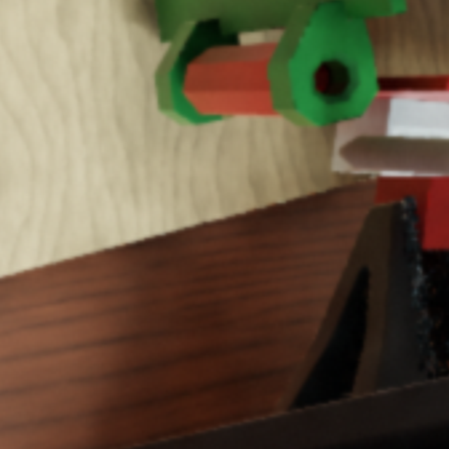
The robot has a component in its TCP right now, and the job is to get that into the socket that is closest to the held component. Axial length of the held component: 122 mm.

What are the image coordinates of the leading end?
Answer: (343, 151)
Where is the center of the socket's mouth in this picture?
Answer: (334, 77)
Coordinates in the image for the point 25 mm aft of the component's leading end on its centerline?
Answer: (430, 155)
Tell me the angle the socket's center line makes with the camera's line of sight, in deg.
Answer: 24 deg
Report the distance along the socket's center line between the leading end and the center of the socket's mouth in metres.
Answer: 0.004 m
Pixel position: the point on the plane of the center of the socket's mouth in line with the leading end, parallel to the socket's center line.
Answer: (333, 151)
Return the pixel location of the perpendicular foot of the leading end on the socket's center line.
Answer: (344, 77)
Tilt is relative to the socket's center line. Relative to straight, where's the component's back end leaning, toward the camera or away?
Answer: It's leaning away from the camera.
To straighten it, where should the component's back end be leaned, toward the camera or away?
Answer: It should be leaned toward the camera.
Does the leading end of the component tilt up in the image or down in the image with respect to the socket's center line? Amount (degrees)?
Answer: Up, 1 deg
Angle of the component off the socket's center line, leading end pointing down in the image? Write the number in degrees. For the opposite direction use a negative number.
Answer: -1
